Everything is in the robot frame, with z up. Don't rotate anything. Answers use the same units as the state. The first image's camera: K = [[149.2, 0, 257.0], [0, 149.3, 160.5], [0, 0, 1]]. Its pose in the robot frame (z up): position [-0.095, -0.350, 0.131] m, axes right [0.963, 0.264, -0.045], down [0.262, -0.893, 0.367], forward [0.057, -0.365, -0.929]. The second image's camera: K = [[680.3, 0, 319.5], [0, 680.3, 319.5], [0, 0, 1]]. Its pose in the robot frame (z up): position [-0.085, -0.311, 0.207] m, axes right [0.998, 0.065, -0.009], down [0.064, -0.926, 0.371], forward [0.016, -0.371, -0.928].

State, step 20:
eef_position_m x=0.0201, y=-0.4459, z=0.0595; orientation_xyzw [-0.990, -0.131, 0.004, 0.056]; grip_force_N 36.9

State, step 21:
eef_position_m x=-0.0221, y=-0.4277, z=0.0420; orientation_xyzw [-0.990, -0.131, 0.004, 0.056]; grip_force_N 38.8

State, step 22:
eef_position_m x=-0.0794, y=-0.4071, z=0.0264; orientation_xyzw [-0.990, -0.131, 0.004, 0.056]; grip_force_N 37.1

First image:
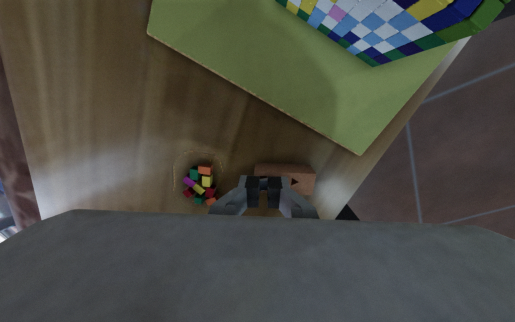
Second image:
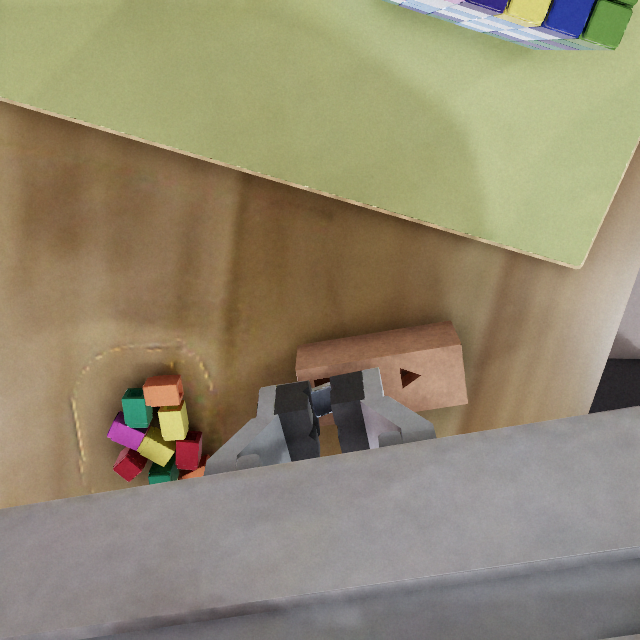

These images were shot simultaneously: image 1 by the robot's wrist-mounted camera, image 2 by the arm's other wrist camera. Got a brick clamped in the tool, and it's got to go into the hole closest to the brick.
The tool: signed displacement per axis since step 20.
x=-0.0995, y=0.0388, z=-0.0331
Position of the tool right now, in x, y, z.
x=-0.0794, y=-0.4071, z=0.0264
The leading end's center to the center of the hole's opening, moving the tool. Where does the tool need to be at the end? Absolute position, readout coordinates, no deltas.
x=-0.0793, y=-0.4071, z=0.0224
